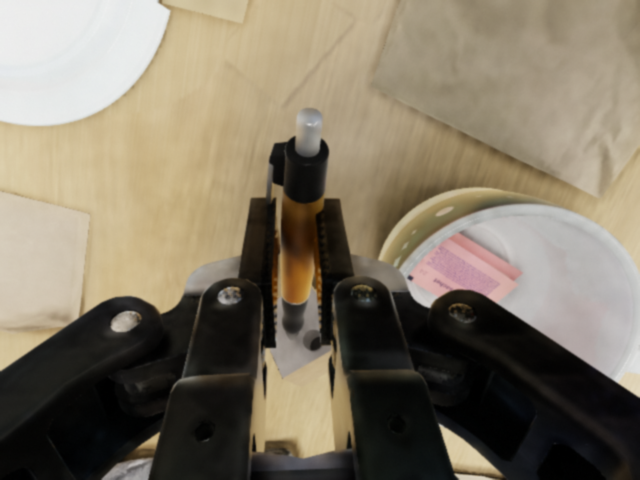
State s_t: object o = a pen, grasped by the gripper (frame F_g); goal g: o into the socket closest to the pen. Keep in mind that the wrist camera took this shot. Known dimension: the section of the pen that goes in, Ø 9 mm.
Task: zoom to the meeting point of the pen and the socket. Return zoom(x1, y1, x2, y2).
zoom(220, 280, 330, 390)
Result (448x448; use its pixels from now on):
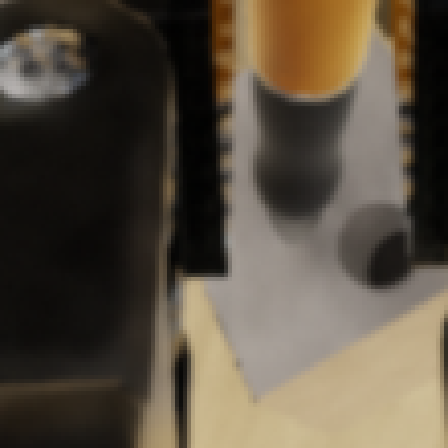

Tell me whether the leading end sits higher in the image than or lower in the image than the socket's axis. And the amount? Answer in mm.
0.6 mm higher

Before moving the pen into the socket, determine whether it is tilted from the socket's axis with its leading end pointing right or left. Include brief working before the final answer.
Leading end at (292, 236)
50 mm back along its center line: (306, 58)
If it were straight, that would be at (161, 130)
The difference has a component of 135.6 px right
At about 10.12 px/mm, that's 135.6 / 10.12 = 13.4 mm
Its rear end leans asin(13.4 / 50) = 16° that way, so its leading end points left
Answer: Left

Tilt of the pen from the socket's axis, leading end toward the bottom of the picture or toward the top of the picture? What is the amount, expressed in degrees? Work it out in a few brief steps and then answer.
Leading end at (292, 236)
50 mm back along its center line: (306, 58)
If it were straight, that would be at (161, 130)
The difference has a component of 72.2 px toward the top of the picture
At about 10.19 px/mm, that's 72.2 / 10.19 = 7.1 mm
Its rear end leans asin(7.1 / 50) = 8° that way, so its leading end points toward the bottom of the picture
Answer: 8 degrees down
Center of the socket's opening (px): (379, 244)
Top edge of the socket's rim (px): (379, 201)
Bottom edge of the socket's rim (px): (379, 288)
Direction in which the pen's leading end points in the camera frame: [-0.08, 0.54, 0.84]
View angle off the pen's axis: 20 degrees
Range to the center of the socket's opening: 21.4 cm
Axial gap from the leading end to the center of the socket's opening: 4.1 mm
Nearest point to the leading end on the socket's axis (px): (372, 237)
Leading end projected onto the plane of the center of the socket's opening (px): (300, 242)
